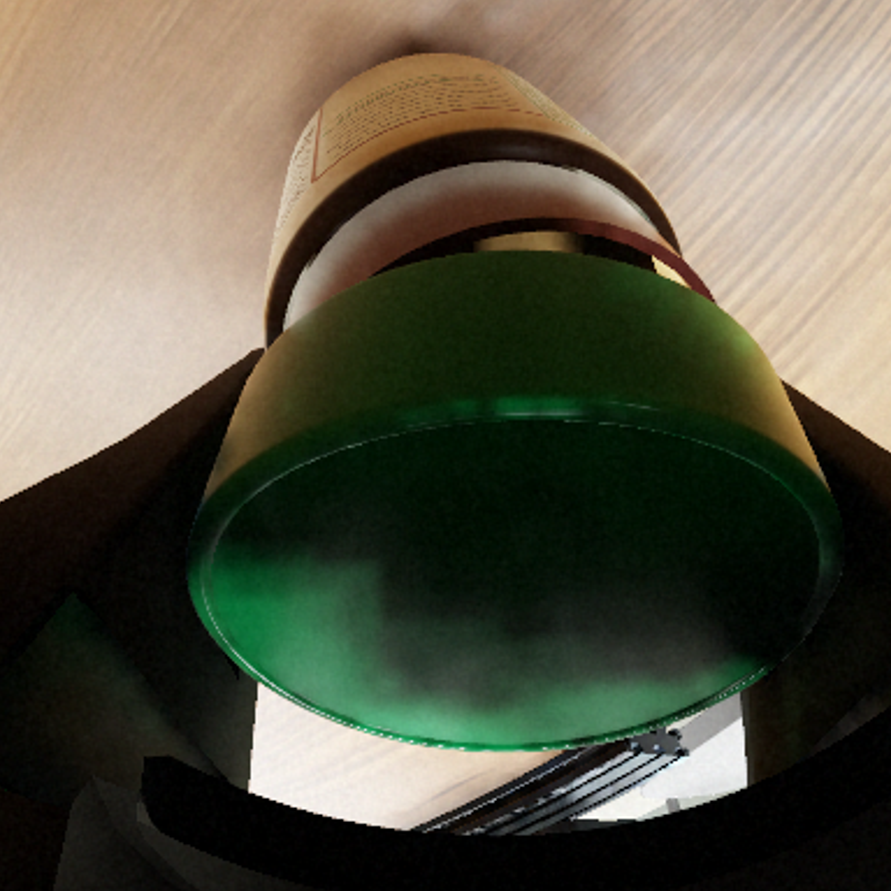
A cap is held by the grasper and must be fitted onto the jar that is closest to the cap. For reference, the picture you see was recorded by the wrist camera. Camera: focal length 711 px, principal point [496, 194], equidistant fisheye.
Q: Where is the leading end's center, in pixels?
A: [513, 495]
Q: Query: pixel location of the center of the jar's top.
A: [519, 430]
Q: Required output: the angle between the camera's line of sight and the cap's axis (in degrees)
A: 48
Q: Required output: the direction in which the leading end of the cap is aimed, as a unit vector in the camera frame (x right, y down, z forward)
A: [-0.01, -0.41, 0.91]
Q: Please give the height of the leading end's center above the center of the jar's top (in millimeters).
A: 8.5
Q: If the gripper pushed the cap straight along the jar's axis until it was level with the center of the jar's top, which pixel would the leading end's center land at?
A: [497, 449]
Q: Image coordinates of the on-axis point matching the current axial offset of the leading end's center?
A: [537, 475]
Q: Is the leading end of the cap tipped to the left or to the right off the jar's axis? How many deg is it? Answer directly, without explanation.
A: 12° right
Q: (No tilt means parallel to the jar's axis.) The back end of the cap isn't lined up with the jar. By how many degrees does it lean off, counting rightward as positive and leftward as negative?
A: -12°
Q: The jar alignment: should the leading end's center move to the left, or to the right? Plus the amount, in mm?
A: 3.4 mm right
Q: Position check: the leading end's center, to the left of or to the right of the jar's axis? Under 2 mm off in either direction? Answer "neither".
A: left
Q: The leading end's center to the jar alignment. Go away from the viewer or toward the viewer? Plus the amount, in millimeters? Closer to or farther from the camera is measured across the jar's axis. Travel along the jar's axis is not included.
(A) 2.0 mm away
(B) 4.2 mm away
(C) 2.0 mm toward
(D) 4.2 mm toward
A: C
